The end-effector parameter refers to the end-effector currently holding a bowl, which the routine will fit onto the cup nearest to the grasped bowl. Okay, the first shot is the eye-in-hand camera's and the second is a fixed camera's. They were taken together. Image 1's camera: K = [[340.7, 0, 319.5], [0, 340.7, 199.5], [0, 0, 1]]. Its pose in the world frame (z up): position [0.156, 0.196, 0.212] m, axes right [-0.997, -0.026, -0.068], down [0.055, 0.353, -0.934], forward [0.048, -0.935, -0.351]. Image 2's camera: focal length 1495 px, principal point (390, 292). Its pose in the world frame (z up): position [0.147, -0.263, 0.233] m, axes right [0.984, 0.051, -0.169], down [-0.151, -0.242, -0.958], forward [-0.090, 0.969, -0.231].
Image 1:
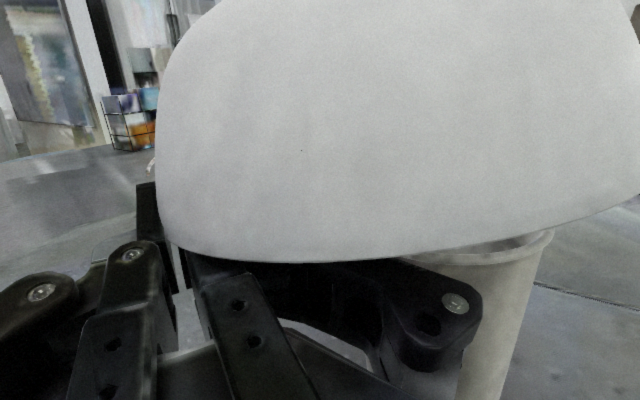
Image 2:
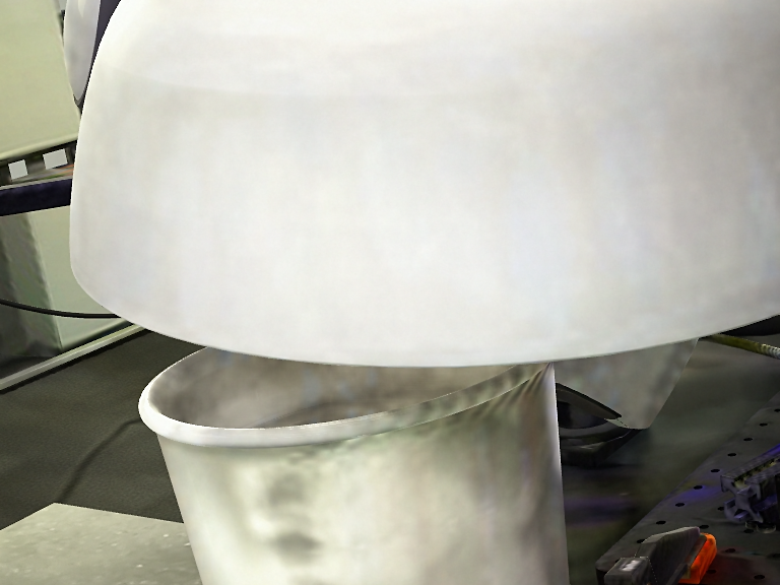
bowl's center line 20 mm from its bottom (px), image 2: (468, 125)
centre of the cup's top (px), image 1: (439, 208)
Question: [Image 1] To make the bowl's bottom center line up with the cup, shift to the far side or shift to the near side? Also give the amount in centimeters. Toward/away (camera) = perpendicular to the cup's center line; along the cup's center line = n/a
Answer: 1.81 cm to the far side
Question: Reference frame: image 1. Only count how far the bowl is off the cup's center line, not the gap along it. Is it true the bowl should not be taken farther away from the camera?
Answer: No
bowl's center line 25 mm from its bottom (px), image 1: (369, 110)
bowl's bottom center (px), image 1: (377, 170)
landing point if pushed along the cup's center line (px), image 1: (378, 221)
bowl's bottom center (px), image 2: (472, 216)
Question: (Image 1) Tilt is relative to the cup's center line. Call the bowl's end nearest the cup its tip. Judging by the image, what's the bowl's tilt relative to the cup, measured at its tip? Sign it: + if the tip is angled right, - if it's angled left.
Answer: 8°
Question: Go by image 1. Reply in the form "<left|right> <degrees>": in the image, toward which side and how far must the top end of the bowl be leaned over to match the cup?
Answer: right 8
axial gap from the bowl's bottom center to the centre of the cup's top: 2.37 cm
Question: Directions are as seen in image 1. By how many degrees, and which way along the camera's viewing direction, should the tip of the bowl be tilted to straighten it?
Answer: 4° away from the camera
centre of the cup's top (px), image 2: (348, 355)
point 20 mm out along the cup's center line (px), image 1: (442, 167)
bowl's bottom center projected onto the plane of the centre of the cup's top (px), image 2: (489, 320)
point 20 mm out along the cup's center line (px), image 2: (331, 266)
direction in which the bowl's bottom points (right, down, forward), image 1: [0.18, 0.95, 0.25]
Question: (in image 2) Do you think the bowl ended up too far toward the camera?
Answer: No
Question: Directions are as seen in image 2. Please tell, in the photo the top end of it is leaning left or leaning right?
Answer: right
